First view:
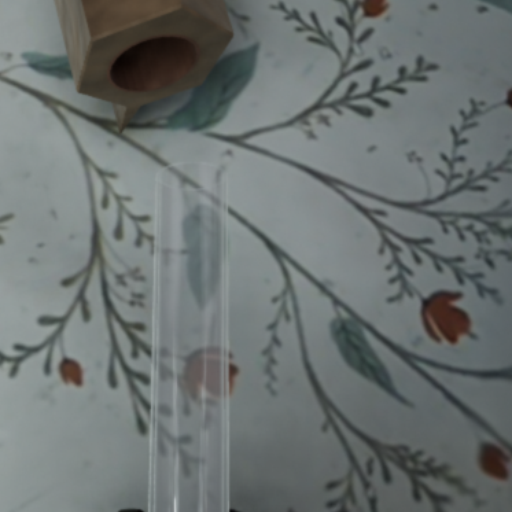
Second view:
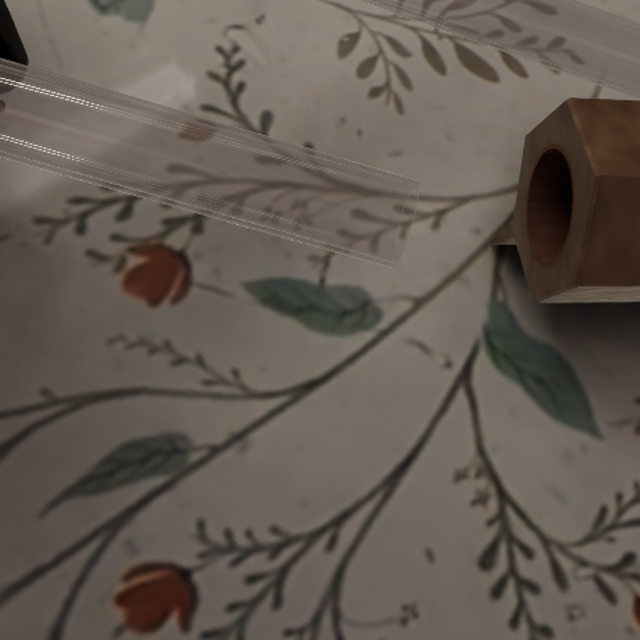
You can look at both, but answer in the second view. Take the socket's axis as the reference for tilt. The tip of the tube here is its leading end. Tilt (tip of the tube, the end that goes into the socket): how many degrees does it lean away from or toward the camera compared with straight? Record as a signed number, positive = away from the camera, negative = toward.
-6°
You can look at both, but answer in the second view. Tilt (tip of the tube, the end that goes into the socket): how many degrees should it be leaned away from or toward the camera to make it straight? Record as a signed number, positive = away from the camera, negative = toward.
6°
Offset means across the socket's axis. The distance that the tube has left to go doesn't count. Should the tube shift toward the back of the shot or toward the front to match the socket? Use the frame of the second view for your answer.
Toward the front
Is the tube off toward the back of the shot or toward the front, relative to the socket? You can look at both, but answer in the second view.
Toward the back
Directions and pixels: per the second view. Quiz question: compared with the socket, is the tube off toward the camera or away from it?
Away from it
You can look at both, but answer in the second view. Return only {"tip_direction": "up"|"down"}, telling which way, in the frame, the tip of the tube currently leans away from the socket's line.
{"tip_direction": "down"}
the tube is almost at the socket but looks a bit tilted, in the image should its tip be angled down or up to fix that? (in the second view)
its tip should be angled up.
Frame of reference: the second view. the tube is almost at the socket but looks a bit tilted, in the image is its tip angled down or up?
its tip is angled down.
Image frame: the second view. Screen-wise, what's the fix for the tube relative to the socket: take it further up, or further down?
Take it further up on the screen.
